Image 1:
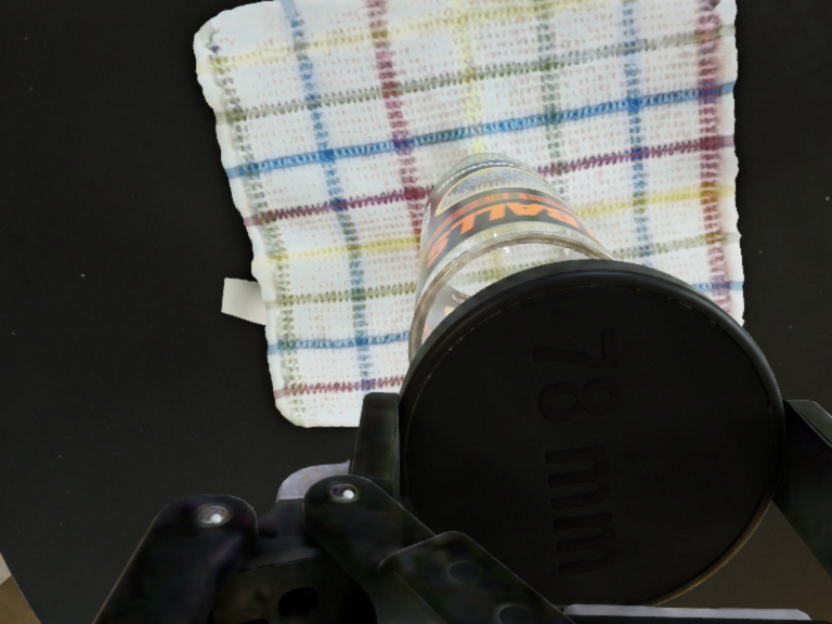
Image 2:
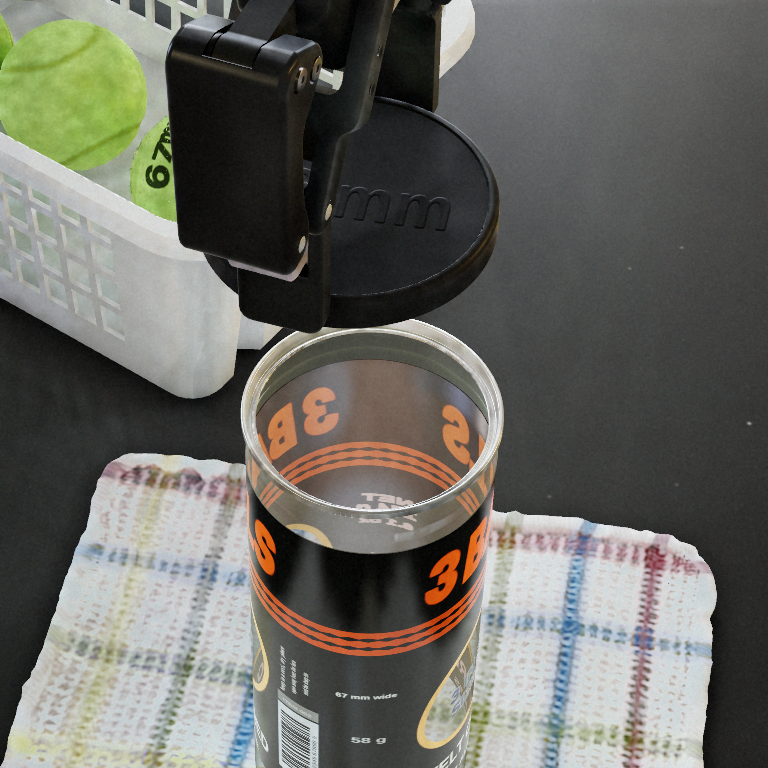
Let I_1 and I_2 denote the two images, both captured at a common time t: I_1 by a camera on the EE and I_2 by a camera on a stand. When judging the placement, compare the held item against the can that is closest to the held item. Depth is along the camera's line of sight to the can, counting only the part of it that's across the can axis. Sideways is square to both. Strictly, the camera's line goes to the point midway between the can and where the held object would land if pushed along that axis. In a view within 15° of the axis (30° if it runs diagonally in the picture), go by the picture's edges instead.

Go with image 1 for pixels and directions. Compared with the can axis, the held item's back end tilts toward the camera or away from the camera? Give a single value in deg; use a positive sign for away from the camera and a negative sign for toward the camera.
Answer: 0
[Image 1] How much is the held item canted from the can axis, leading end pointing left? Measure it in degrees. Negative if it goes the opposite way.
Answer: 0
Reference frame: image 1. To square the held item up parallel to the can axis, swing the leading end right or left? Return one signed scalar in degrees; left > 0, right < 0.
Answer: 0
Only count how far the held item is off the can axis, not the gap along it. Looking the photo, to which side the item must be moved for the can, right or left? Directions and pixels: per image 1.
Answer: Left
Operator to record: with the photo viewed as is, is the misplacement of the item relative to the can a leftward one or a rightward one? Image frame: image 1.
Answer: Rightward
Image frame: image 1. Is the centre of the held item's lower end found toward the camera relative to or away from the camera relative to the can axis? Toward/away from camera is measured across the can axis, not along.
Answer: Toward
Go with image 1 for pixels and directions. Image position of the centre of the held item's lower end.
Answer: [579, 439]
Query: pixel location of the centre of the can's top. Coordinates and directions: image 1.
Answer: [531, 353]
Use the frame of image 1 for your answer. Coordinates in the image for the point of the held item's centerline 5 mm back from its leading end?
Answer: [583, 450]
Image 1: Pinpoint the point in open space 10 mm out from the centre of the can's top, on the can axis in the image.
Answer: [535, 365]
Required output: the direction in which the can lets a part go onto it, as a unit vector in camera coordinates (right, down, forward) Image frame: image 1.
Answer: [0.02, -0.32, 0.95]
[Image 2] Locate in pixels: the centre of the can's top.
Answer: [372, 409]
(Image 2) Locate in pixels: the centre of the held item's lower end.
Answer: [347, 218]
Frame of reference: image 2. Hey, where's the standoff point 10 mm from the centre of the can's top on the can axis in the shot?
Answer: [373, 386]
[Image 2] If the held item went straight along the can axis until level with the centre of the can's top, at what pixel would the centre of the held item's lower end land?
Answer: [343, 397]
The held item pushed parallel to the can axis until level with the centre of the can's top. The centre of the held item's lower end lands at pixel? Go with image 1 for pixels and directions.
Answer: [536, 324]
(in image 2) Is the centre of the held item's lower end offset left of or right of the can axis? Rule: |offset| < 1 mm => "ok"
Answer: Left
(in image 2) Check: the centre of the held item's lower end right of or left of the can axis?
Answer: Left
